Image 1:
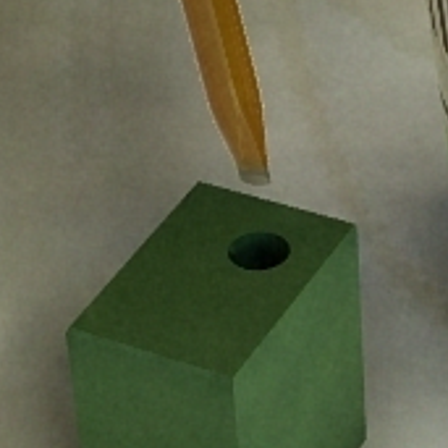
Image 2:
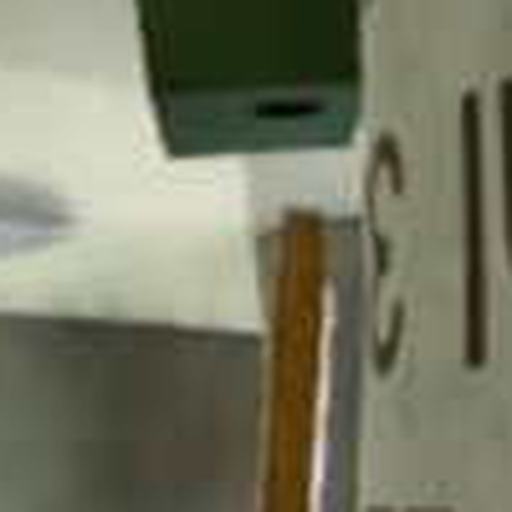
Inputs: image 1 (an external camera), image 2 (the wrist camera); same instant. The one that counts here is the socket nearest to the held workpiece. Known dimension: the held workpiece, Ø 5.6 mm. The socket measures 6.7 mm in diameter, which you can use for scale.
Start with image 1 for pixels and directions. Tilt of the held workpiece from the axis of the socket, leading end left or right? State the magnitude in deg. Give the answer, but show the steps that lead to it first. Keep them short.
Leading end at (255, 180)
20 mm back along its center line: (213, 19)
If it were straight, that would be at (243, 18)
The difference has a component of 30.3 px left
At about 10.01 px/mm, that's 30.3 / 10.01 = 3.0 mm
Its back end leans asin(3.0 / 20) = 9° that way, so its leading end points right
Answer: Right, 9°

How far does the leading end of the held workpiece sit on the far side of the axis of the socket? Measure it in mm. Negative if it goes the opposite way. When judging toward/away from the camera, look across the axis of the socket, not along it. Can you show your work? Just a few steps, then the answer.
Image 1: leading end at (255, 180), socket at (258, 251)
Image 2: leading end at (304, 208), socket at (286, 109)
Let g be the gap along the axis, d the offset away from image 1's camera, and s the offset to the right in image 1
s ≈ 0.2 mm
In image 1 it looks 7.4 mm out along the axis: 0.79 g + 0.61 d = 7.4
In image 2 it looks 9.7 mm out along the axis: 0.97 g - 0.22 d - 0.11 s = 9.7
Solving: g = 9.9 mm, d = -0.7 mm
Answer: -0.7
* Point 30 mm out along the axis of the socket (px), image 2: (320, 415)
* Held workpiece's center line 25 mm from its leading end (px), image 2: (289, 464)
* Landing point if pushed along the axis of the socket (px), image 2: (292, 110)
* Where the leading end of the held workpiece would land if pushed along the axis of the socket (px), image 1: (260, 254)

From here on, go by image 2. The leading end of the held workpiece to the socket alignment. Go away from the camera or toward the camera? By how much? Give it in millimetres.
Toward, 0.5 mm
